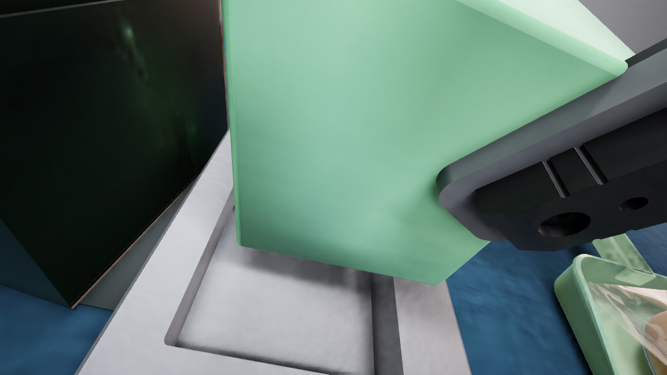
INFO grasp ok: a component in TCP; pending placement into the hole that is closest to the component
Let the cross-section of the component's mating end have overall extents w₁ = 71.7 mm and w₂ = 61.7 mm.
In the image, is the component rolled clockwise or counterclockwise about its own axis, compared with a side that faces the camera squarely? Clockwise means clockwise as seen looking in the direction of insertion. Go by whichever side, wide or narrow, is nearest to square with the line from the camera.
Counterclockwise

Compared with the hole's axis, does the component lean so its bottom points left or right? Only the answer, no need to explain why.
Right

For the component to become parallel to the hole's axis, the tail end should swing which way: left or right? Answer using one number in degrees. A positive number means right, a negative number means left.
4

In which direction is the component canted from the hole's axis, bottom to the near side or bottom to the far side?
Far side

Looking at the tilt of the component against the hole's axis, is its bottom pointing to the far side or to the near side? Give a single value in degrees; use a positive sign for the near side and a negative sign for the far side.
-7

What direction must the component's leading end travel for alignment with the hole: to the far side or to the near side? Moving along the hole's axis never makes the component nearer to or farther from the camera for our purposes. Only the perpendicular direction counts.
Near side

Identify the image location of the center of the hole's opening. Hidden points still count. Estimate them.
[308, 249]

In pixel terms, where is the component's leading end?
[346, 181]

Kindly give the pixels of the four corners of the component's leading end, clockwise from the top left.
[284, 110], [413, 141], [439, 287], [232, 248]

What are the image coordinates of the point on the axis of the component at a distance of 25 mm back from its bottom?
[366, 126]

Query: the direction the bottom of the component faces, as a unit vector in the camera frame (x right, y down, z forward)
[-0.22, 0.66, 0.71]

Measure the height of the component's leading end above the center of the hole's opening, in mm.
19.9 mm

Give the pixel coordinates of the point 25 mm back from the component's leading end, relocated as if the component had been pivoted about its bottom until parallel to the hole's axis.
[374, 124]

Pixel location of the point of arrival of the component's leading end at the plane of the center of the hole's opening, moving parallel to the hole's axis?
[329, 216]

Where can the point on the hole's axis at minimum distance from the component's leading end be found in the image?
[324, 213]

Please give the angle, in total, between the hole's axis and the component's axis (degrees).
8°

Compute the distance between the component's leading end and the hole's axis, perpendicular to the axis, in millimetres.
20.1 mm
